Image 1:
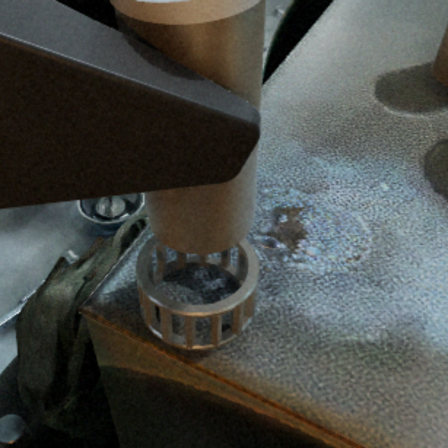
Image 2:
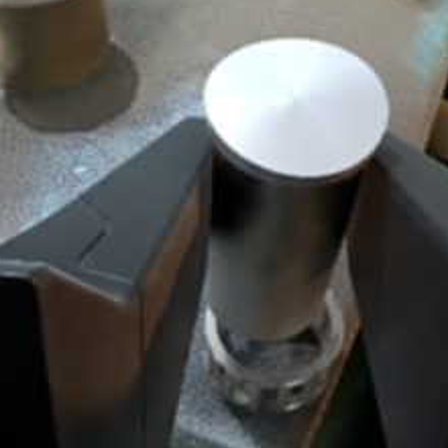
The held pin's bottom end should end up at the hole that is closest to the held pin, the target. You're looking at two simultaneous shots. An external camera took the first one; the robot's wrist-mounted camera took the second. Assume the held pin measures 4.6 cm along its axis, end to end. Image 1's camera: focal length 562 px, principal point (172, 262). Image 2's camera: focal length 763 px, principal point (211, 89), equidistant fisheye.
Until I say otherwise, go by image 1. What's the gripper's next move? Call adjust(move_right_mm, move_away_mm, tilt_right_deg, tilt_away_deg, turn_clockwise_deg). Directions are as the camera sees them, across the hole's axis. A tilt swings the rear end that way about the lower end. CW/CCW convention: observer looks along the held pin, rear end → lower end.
adjust(-0.7, -2.4, 2, 1, 0)
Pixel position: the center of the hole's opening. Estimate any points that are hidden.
(197, 263)
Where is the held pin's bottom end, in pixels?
(201, 216)
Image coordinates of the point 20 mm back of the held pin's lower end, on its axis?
(196, 129)
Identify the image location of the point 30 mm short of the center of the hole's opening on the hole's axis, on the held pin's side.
(197, 141)
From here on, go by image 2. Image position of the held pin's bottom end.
(264, 288)
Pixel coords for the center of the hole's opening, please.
(274, 322)
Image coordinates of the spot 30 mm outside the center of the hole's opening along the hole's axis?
(290, 223)
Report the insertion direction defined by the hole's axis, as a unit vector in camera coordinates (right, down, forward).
[-0.01, 0.71, 0.70]
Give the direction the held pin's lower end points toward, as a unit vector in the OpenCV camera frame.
[-0.03, 0.68, 0.73]
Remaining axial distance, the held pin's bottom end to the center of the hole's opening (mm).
11 mm
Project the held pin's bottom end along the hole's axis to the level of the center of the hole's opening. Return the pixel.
(260, 319)
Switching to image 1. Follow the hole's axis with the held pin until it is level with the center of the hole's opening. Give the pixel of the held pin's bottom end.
(201, 254)
